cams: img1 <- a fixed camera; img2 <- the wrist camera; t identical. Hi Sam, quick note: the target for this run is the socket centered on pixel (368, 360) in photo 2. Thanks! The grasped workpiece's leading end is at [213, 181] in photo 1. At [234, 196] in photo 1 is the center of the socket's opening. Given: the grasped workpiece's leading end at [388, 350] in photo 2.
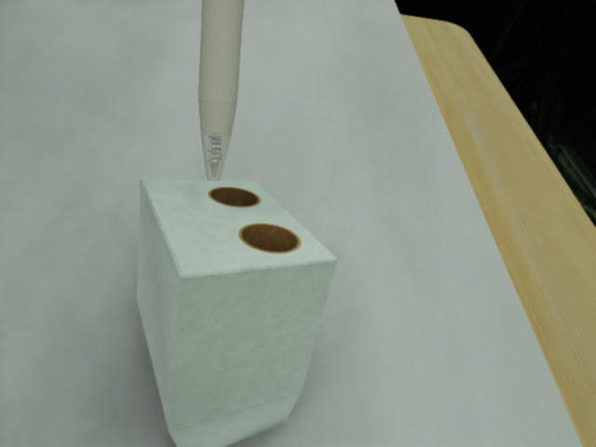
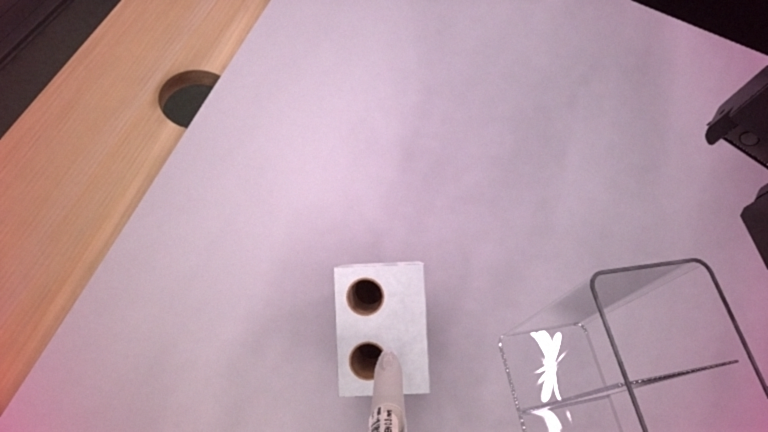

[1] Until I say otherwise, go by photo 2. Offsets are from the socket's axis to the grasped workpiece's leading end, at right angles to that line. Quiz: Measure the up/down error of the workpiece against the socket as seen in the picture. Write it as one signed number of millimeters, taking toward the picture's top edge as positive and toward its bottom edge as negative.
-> +5 mm
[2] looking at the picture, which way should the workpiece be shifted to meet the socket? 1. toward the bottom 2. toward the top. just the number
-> 1
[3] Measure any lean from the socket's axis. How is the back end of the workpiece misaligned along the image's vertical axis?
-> Tilted down
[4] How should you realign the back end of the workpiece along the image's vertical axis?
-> Tilt it up
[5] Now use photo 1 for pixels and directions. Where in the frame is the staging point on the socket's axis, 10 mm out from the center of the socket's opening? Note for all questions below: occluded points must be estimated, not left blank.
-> [238, 164]
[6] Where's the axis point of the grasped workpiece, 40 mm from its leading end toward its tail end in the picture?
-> [221, 19]
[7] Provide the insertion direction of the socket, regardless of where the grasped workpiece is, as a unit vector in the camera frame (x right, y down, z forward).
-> [-0.19, 0.89, 0.41]
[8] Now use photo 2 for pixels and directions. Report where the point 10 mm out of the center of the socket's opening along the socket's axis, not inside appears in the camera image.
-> [366, 366]
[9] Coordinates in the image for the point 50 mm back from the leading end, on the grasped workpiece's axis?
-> [388, 410]
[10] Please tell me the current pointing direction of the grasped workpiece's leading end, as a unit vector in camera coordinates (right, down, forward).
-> [0.01, -0.11, 0.99]
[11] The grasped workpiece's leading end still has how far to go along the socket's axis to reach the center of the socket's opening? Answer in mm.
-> 7 mm
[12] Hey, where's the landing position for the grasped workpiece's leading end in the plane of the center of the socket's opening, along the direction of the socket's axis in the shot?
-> [389, 347]
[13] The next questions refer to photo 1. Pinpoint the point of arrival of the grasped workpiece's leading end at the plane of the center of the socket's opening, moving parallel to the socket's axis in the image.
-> [211, 204]
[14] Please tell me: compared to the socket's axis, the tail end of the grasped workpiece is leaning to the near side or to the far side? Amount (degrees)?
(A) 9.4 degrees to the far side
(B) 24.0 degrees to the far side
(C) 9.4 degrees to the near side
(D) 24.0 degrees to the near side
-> A
